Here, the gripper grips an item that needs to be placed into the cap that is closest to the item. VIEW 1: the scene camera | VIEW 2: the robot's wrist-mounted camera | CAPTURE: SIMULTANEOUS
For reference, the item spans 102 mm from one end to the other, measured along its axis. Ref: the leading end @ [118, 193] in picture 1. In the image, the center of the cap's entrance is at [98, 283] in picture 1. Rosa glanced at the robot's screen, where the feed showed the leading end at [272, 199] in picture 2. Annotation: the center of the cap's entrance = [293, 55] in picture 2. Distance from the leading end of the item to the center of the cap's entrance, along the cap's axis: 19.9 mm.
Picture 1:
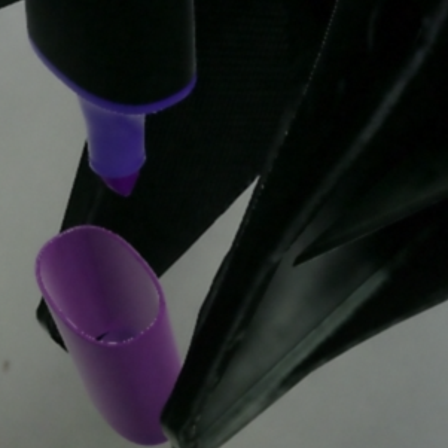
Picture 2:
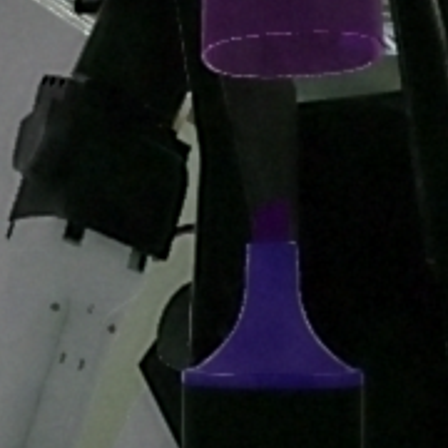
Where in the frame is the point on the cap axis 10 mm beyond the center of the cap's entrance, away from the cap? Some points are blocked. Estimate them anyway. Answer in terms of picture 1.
[83, 243]
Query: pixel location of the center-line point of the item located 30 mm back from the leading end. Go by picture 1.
[107, 28]
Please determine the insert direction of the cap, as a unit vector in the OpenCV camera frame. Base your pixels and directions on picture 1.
[0.18, 0.63, 0.76]
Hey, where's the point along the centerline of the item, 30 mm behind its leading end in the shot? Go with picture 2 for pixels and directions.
[273, 397]
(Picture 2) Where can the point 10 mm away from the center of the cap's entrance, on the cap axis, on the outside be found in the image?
[294, 120]
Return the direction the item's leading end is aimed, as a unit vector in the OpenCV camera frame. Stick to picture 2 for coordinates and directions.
[0.00, -1.00, -0.01]
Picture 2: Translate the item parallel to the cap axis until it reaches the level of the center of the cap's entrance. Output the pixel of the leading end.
[270, 74]
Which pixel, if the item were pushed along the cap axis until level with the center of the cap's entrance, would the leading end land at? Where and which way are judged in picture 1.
[145, 277]
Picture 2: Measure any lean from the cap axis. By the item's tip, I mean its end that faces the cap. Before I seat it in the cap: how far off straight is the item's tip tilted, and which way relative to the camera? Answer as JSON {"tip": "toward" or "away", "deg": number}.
{"tip": "toward", "deg": 10}
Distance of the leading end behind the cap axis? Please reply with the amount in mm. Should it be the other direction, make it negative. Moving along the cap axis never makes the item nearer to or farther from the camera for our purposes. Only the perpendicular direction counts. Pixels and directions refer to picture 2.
6.8
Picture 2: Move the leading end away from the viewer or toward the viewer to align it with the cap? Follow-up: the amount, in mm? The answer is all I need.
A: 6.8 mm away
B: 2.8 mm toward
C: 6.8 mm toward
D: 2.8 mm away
C
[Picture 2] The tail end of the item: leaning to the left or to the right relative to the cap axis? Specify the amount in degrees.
Left, 1°
